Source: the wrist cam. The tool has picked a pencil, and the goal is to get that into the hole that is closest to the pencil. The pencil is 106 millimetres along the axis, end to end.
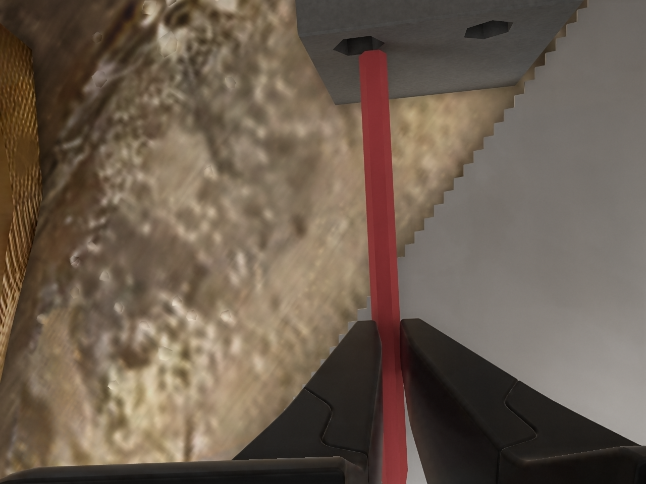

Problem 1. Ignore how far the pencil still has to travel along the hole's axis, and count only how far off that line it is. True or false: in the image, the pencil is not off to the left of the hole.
True
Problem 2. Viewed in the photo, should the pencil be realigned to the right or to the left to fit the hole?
Left
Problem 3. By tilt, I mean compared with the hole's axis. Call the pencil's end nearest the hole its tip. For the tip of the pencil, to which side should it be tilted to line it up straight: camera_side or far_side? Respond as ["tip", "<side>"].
["tip", "camera_side"]
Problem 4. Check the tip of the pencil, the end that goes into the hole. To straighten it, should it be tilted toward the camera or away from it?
Toward the camera
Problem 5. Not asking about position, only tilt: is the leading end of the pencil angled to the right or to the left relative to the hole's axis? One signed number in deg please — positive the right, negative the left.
1
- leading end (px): [372, 55]
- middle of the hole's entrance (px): [358, 46]
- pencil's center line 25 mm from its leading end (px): [378, 168]
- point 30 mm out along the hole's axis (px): [368, 183]
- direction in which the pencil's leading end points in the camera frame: [-0.05, -1.00, 0.04]
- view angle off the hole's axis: 71°
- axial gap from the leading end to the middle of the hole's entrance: 2.2 mm
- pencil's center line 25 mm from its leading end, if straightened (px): [380, 169]
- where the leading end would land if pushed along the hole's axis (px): [371, 45]
